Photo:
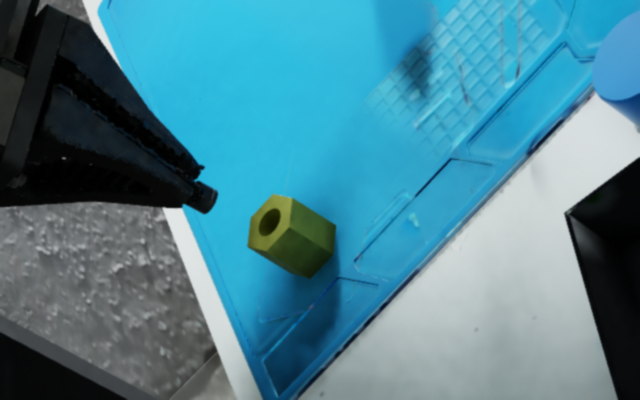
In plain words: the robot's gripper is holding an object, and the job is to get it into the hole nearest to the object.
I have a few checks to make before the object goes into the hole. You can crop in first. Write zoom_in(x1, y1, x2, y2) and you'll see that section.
zoom_in(200, 160, 350, 310)
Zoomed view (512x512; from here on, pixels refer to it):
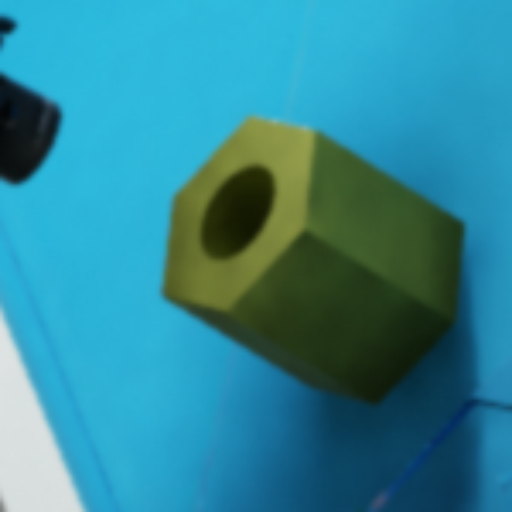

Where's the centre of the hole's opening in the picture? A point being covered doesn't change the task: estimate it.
[237, 212]

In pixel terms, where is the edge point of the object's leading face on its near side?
[49, 153]

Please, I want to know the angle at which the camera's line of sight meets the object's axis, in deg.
68°

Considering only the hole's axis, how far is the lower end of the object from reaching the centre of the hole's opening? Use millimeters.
27.9 mm

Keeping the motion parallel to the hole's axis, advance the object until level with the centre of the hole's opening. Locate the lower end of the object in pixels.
[209, 251]

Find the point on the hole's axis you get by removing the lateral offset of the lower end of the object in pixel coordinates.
[62, 104]

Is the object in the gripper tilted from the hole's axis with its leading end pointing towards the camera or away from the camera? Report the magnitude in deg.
Towards, 10°

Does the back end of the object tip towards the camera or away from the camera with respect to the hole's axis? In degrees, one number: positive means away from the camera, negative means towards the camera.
10

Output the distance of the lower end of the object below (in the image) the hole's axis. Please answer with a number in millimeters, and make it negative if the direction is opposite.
5.5

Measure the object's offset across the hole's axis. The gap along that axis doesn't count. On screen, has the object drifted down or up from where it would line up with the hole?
Down
